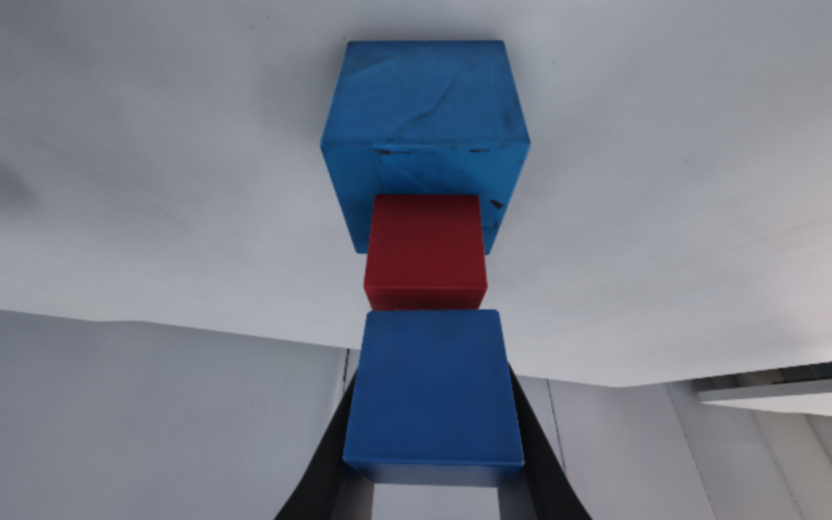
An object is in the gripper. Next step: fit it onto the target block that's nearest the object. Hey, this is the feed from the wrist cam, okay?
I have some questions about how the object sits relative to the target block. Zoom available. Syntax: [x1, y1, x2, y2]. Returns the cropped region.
[250, 220, 550, 520]
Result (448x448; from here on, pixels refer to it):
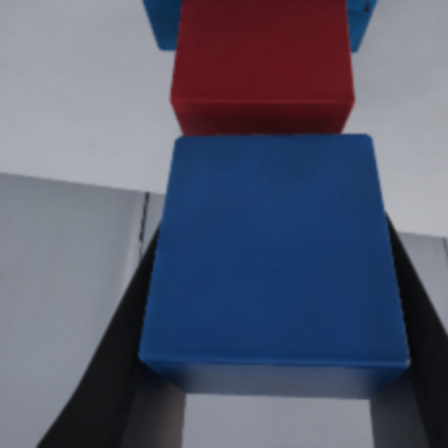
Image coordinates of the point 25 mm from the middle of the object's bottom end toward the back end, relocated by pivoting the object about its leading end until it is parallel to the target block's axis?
(275, 352)
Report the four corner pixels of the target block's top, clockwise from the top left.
(167, 101), (357, 104), (329, 165), (191, 162)
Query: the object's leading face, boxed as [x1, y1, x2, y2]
[173, 131, 372, 214]
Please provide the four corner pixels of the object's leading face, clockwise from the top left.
(173, 133), (372, 131), (353, 214), (202, 214)
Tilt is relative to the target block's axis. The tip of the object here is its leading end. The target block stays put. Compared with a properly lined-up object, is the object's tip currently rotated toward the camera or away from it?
The tip is rotated 12° away from the camera.
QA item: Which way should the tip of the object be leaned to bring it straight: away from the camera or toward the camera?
The tip should be leaned 12° toward the camera.
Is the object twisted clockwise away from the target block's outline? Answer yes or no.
No
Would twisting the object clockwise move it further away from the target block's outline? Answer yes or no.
No
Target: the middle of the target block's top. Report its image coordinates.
(260, 138)
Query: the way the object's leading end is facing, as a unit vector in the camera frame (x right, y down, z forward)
[0.03, -0.74, 0.67]
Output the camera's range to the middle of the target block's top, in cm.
8.3 cm
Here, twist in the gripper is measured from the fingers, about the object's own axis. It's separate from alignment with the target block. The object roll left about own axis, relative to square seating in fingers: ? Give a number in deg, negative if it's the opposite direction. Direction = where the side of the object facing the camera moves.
1
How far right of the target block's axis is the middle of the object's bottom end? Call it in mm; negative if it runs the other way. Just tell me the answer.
2.4
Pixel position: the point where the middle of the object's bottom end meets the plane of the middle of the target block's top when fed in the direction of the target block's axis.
(274, 138)
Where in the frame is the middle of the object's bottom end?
(274, 179)
